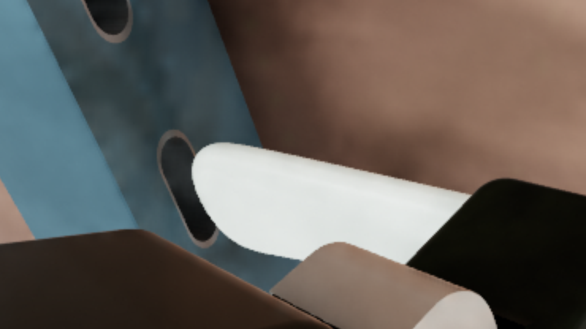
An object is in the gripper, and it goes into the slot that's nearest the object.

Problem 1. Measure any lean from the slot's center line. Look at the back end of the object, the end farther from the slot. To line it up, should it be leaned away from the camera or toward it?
Away
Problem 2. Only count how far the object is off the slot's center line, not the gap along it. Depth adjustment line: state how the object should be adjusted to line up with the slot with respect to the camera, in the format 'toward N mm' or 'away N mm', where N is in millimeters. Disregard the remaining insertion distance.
away 4.8 mm
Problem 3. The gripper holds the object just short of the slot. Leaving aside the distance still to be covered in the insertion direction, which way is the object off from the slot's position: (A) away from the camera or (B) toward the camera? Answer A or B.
B
